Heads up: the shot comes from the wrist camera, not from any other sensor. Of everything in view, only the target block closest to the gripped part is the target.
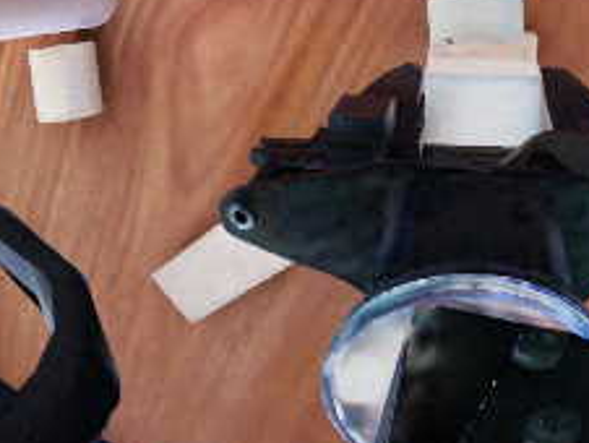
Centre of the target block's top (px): (480, 93)
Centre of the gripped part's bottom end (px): (481, 108)
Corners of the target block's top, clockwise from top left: (426, 49), (527, 42), (532, 136), (434, 142)
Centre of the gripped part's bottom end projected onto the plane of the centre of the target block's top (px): (481, 102)
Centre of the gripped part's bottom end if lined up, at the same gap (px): (480, 99)
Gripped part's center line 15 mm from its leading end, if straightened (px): (481, 119)
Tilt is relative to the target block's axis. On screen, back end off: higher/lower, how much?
Lower, 9°
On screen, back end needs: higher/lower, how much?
Higher, 9°
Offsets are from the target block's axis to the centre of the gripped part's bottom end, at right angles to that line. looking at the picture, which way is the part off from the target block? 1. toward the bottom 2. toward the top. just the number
1
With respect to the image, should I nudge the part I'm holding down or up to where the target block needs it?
up
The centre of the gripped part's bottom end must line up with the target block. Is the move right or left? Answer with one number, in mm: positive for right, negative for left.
-0.2
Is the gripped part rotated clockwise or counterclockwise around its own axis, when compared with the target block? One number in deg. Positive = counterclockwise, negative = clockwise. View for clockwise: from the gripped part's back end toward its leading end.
-6
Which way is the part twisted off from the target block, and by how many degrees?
Clockwise, 6°
